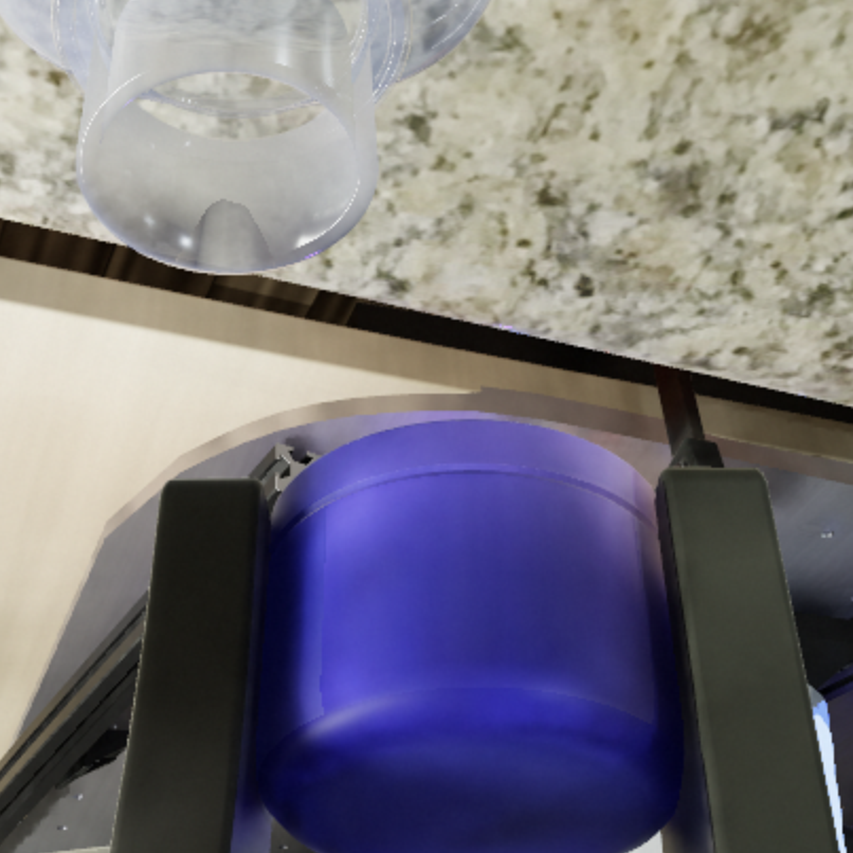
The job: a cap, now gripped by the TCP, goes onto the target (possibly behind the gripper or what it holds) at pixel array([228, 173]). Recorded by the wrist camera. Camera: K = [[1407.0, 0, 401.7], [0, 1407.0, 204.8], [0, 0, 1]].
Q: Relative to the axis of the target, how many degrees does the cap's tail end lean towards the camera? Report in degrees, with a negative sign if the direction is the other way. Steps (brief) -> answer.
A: If it were straight, the cap would be seen about 58° from end-on
It's seen about 57° from end-on
Its tail end leans 58 - 57 = 1° closer to the camera, so its leading end points farther from the camera
=> +1
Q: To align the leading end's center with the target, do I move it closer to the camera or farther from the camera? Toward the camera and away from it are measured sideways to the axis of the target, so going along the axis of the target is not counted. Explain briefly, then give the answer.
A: Leading end at (466, 537), target at (228, 173)
Gap along the axis ≈ 26.9 mm
Pushed straight on, it lands at (440, 282)
Its miss has a component of 114.8 px farther from the camera
Scale that way ≈ 7.97 px/mm
Offset = 114.8 / 7.97 = 14.4 mm
=> closer
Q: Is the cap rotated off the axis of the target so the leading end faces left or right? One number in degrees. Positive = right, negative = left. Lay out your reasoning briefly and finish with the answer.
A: Leading end at (466, 537)
20 mm back along its center line: (473, 792)
If it were straight, that would be at (491, 792)
The difference has a component of 17.6 px left
At about 14.67 px/mm, that's 17.6 / 14.67 = 1.2 mm
Its tail end leans asin(1.2 / 20) = 3° that way, so its leading end points right
=> +3
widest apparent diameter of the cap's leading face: 396 px
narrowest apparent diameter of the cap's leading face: 220 px
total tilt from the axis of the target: 3 degrees
